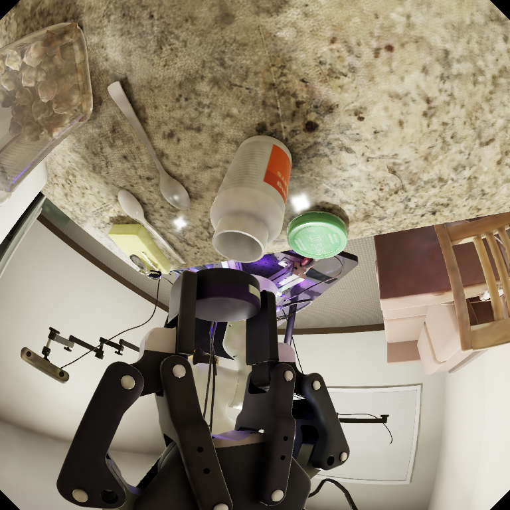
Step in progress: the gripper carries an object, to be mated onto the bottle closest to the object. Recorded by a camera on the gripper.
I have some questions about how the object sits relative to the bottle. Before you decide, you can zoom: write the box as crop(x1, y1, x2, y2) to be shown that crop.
crop(130, 160, 310, 340)
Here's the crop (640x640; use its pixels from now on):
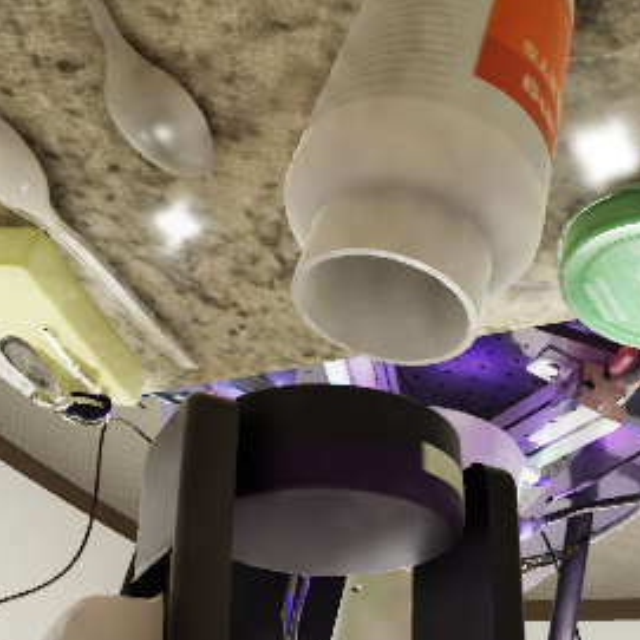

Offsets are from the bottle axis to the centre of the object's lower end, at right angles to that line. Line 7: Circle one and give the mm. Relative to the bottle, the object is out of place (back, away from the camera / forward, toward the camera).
Forward, toward the camera, 7.3 mm

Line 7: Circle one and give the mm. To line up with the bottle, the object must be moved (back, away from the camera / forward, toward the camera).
Back, away from the camera, 7.3 mm

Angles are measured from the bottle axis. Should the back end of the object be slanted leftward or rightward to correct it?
It should be slanted leftward.

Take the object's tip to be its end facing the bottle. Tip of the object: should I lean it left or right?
Right.

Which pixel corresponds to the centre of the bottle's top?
(383, 311)

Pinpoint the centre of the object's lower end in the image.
(327, 447)

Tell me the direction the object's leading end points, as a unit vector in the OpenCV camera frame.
[-0.04, -0.84, 0.55]

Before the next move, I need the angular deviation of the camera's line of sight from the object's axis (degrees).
64

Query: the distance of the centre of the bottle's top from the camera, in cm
15.0 cm

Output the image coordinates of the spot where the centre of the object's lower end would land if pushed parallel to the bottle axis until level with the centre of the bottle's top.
(375, 284)

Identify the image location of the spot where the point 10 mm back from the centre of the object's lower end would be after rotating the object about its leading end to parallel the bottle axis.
(310, 508)
